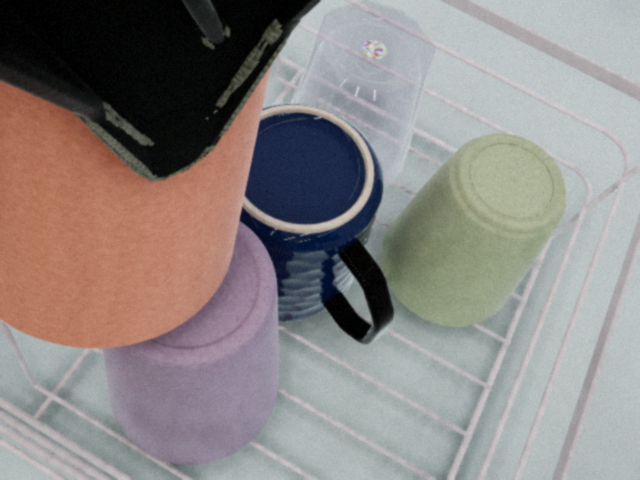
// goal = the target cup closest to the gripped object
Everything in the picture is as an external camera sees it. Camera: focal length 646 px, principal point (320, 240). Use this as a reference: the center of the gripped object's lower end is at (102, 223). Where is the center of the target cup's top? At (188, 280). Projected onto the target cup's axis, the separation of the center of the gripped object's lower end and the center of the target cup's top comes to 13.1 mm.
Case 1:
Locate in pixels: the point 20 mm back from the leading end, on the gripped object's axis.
(103, 189)
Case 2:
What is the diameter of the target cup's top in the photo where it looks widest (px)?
175
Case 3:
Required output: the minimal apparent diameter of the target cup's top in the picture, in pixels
157
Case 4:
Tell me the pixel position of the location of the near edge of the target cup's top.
(207, 362)
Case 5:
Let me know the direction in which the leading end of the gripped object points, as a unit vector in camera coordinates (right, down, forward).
[-0.30, 0.49, 0.82]
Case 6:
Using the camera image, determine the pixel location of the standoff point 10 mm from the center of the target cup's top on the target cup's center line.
(188, 268)
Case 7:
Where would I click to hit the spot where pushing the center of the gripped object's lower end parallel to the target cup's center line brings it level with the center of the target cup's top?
(108, 240)
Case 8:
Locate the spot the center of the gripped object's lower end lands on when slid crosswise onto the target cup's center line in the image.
(187, 264)
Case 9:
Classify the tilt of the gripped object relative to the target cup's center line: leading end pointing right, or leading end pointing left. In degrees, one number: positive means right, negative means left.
-9
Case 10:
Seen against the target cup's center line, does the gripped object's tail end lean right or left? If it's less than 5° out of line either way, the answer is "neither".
Right
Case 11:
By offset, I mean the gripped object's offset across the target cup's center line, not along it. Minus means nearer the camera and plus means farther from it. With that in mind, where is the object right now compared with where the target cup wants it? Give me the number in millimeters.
+20.6 mm
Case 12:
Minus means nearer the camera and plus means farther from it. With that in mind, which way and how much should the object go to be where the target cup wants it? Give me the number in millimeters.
-20.6 mm
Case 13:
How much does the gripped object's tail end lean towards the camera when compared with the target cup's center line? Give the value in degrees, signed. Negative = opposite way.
-1
